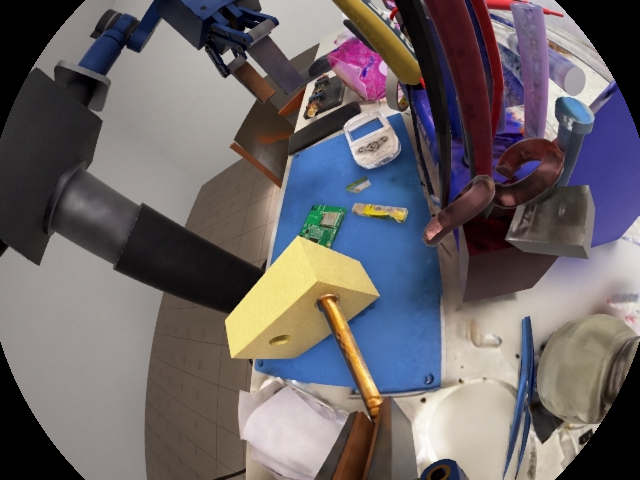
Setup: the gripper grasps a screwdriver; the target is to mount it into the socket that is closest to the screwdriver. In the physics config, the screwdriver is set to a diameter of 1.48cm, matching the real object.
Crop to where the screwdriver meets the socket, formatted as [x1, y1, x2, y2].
[260, 270, 370, 380]
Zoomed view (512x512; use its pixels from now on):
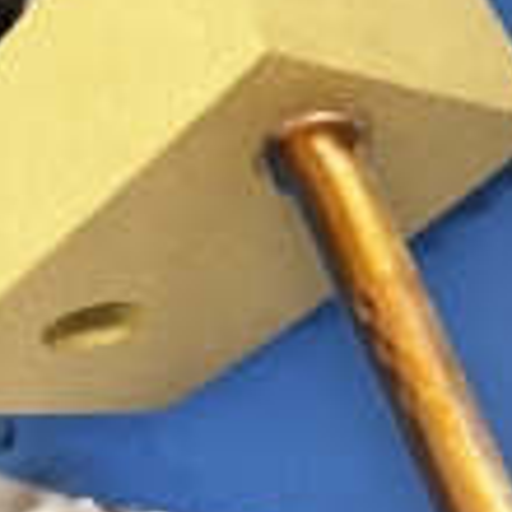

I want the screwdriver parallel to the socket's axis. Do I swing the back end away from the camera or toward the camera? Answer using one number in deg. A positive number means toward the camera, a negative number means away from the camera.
-2

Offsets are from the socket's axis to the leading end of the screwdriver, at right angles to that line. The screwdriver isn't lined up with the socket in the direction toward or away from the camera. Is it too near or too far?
Too near
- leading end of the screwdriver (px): (309, 130)
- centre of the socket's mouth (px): (314, 147)
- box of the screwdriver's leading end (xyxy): [257, 96, 359, 161]
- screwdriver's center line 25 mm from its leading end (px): (377, 286)
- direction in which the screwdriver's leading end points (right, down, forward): [-0.33, -0.65, 0.68]
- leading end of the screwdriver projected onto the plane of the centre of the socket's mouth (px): (307, 126)
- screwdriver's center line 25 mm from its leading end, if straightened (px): (380, 287)
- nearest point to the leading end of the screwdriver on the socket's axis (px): (316, 151)
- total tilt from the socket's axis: 2°
